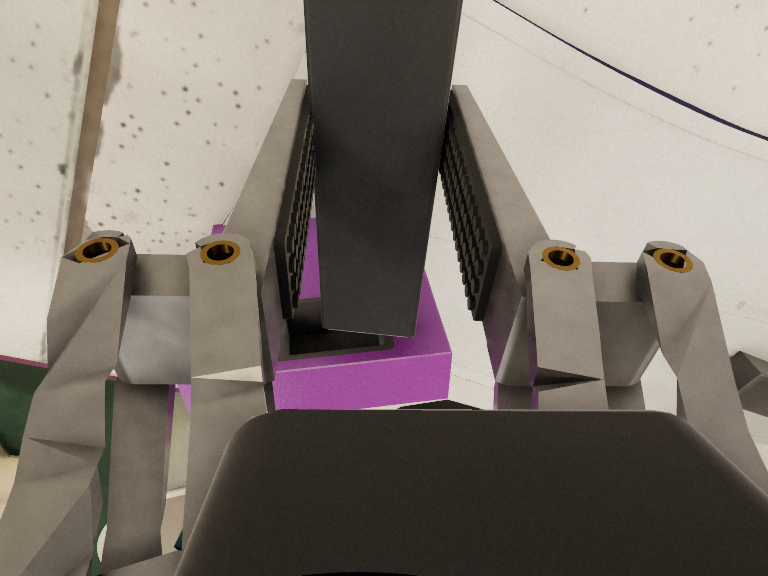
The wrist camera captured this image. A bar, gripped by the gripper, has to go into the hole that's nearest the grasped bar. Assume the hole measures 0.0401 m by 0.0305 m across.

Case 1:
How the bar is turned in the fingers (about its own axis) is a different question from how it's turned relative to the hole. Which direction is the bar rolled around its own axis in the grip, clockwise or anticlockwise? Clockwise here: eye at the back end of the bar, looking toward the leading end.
clockwise

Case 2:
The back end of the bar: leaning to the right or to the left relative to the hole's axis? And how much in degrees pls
3° right

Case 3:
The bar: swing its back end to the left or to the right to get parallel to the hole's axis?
left

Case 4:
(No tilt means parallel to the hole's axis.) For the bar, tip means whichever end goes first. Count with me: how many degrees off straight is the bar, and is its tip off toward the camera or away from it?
7 degrees, away from the camera.

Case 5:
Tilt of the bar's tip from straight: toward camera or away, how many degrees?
Away, 7°

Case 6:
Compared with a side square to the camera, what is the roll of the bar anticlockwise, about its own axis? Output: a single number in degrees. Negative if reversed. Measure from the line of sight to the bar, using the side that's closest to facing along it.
-4

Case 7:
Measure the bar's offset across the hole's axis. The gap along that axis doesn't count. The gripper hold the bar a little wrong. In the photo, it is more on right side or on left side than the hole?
Right side

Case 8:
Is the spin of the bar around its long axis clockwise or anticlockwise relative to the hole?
clockwise

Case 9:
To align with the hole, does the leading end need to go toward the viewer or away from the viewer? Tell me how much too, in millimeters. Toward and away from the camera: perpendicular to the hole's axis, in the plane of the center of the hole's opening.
6 mm away

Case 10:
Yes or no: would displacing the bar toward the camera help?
No

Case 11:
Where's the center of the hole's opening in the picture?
(331, 323)

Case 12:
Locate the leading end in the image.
(371, 309)

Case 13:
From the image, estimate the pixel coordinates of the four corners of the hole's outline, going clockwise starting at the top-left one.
(283, 304), (375, 295), (384, 344), (282, 356)

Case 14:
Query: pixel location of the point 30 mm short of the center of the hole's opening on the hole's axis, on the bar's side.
(325, 265)

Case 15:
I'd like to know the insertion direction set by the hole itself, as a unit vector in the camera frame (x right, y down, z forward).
[0.02, 0.77, 0.63]

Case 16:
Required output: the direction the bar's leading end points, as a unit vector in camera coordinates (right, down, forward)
[-0.05, 0.70, 0.71]

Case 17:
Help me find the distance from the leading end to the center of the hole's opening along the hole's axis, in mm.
12

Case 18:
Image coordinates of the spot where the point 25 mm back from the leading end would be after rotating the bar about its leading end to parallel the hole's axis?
(369, 257)
